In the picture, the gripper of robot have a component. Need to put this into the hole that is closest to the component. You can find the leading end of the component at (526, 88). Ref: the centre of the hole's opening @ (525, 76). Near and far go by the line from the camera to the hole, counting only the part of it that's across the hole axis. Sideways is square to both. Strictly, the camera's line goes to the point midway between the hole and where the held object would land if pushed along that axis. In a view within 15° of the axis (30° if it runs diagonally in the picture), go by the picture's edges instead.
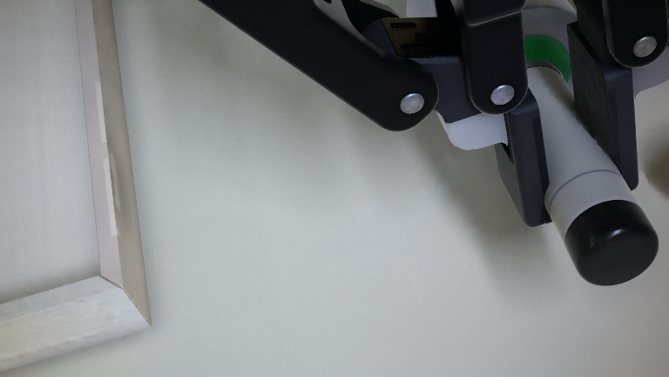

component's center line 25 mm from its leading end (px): (561, 152)
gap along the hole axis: 6 mm
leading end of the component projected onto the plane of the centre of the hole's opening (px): (518, 77)
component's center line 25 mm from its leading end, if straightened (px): (564, 144)
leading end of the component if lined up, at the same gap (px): (534, 88)
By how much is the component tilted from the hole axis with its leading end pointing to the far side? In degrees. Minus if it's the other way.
-4
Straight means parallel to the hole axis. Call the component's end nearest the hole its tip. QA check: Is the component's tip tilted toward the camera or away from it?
The tip is tilted 4° toward the camera.
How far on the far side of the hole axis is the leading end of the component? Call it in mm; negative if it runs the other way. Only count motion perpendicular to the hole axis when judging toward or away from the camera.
-1
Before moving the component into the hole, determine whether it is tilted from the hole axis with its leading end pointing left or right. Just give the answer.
right
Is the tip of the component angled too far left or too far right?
Too far right
